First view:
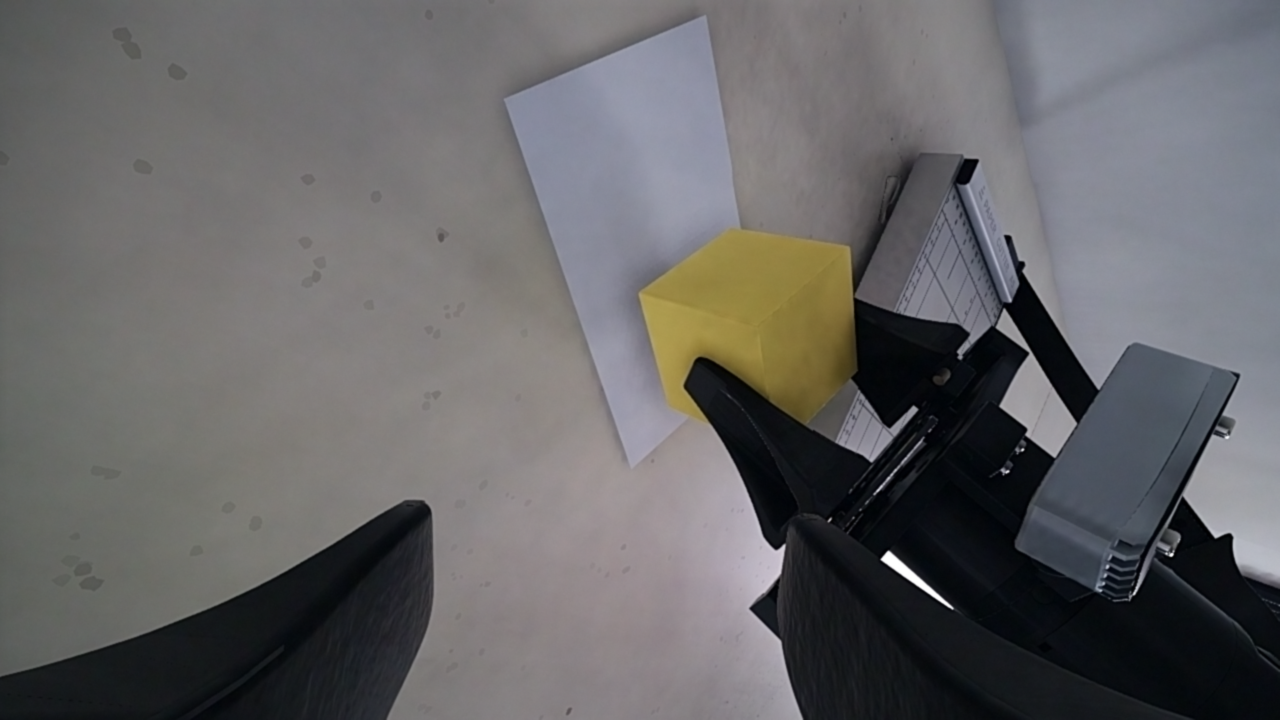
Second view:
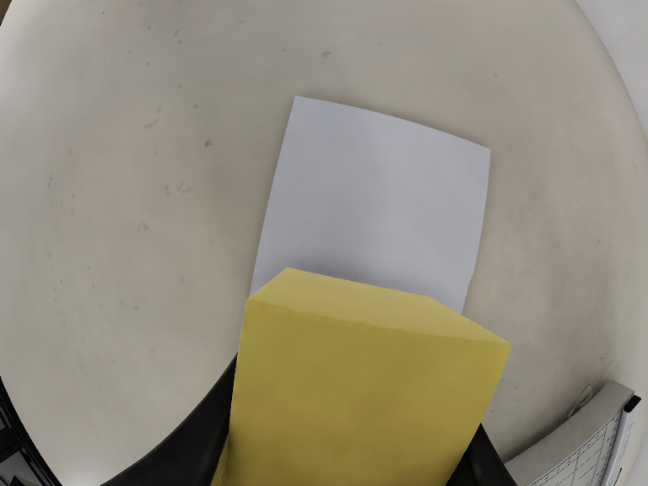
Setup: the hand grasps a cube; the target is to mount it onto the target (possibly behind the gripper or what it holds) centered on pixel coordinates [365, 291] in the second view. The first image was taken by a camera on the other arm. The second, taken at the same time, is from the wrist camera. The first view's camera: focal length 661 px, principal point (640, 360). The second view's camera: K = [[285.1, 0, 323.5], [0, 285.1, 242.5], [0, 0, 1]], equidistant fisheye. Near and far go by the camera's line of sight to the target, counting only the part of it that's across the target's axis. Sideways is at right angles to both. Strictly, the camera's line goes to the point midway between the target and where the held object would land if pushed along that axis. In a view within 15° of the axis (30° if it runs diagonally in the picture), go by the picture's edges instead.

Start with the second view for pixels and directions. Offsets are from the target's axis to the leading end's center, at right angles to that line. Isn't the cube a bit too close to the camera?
No
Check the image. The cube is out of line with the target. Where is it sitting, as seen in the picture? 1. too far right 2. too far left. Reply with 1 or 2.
2
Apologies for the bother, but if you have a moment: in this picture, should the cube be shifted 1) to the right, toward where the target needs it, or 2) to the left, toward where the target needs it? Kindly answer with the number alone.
1
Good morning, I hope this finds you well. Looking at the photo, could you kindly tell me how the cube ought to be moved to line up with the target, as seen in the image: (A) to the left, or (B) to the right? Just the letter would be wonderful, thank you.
B
